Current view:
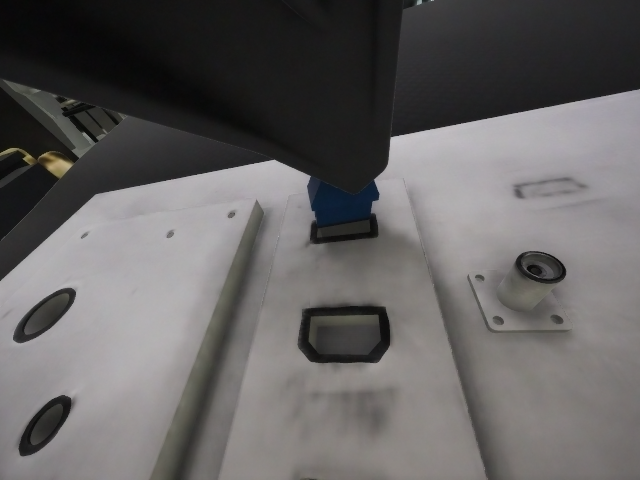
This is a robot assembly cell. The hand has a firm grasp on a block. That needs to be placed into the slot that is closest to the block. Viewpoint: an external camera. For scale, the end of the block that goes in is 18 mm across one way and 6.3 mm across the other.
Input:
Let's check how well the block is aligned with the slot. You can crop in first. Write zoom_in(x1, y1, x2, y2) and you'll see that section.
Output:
zoom_in(290, 160, 400, 270)
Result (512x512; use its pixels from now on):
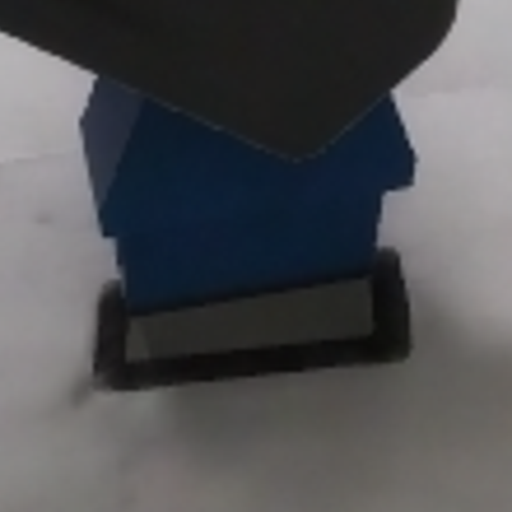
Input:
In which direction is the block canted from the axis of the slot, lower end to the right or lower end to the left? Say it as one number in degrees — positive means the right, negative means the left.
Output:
-9
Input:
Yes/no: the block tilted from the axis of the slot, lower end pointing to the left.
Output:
yes
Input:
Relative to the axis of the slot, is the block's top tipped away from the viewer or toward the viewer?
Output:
toward
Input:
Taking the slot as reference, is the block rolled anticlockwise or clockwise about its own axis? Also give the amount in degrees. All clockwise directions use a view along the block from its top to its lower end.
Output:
13° anticlockwise
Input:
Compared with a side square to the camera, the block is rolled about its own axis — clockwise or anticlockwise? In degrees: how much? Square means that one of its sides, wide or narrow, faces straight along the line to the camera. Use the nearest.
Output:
14° anticlockwise
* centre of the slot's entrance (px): [245, 314]
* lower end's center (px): [241, 266]
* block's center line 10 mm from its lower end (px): [242, 166]
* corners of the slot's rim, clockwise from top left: [128, 295], [367, 266], [374, 335], [121, 362]
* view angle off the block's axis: 42°
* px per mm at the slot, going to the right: 13.0
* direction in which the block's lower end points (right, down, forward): [0.06, 0.59, 0.80]
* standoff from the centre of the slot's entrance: 4.5 mm
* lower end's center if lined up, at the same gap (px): [235, 272]
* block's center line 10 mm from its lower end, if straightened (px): [216, 161]
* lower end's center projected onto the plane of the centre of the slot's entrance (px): [250, 308]
